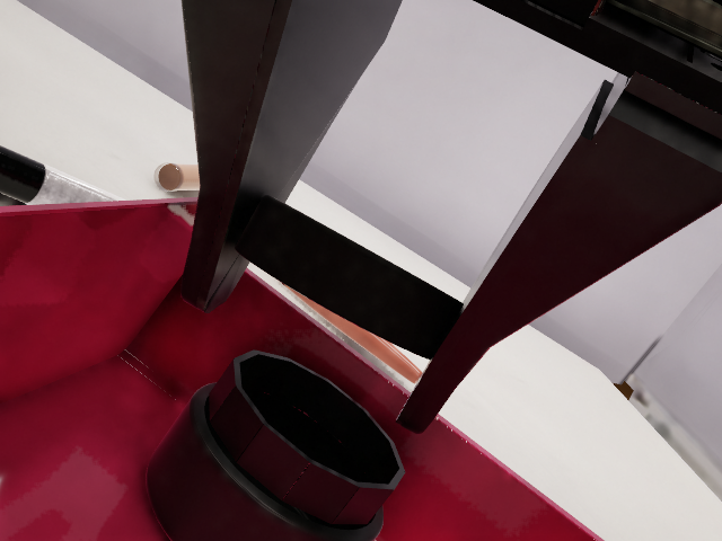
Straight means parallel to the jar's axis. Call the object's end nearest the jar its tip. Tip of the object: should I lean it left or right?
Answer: Left.
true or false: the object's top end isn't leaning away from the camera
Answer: false
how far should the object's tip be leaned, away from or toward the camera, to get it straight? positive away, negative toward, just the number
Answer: +11°
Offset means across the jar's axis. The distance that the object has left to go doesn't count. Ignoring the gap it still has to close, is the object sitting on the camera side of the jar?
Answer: No
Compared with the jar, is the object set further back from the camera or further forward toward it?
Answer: Further back
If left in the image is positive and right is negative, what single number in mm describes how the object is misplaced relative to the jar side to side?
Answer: +10.8 mm
